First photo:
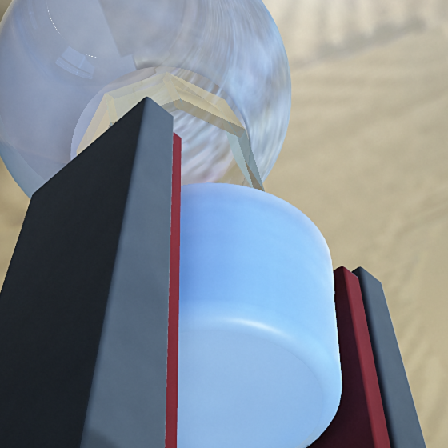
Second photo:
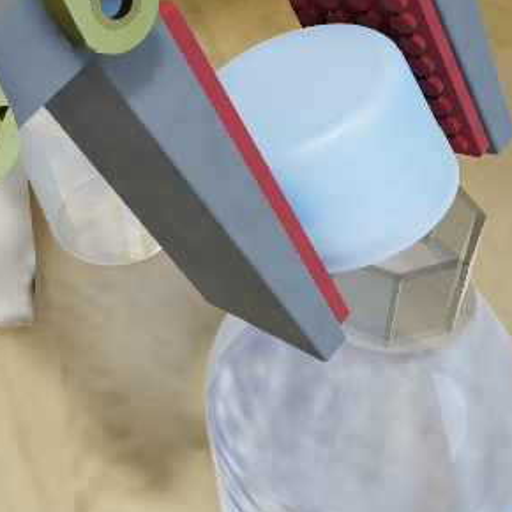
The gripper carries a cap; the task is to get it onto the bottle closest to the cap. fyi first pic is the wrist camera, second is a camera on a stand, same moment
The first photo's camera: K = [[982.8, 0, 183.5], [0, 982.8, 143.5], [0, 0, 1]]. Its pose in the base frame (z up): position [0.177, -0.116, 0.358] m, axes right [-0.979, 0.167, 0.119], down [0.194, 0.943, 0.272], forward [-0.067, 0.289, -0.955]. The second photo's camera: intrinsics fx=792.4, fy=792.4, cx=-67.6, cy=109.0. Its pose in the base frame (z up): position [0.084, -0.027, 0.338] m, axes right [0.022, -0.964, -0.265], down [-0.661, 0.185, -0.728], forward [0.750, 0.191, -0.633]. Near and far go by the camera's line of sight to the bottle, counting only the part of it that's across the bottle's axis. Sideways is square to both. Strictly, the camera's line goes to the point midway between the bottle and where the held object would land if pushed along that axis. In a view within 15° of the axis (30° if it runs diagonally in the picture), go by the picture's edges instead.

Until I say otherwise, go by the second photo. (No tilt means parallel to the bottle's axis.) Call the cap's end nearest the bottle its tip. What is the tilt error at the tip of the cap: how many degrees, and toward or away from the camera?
3° toward the camera
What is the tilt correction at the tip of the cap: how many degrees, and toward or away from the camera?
3° away from the camera
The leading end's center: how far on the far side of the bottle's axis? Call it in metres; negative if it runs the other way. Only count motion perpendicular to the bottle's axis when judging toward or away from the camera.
-0.0063
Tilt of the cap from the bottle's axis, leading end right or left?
right
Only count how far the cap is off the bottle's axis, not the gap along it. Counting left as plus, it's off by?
6.6 mm
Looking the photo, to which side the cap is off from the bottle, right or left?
Left
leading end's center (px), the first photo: (212, 267)
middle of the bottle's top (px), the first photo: (173, 190)
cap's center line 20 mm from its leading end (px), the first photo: (210, 387)
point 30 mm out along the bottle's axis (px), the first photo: (202, 275)
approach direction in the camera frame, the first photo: [-0.12, -0.27, 0.95]
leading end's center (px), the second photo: (341, 197)
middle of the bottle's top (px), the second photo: (388, 212)
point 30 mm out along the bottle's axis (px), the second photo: (409, 71)
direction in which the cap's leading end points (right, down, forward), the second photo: [0.58, 0.74, 0.35]
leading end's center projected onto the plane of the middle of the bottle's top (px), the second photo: (337, 235)
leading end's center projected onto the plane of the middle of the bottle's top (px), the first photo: (203, 242)
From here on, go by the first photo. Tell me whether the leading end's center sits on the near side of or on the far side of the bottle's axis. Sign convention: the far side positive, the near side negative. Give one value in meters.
0.0090
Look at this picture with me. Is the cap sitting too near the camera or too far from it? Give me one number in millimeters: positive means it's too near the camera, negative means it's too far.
-9.0 mm
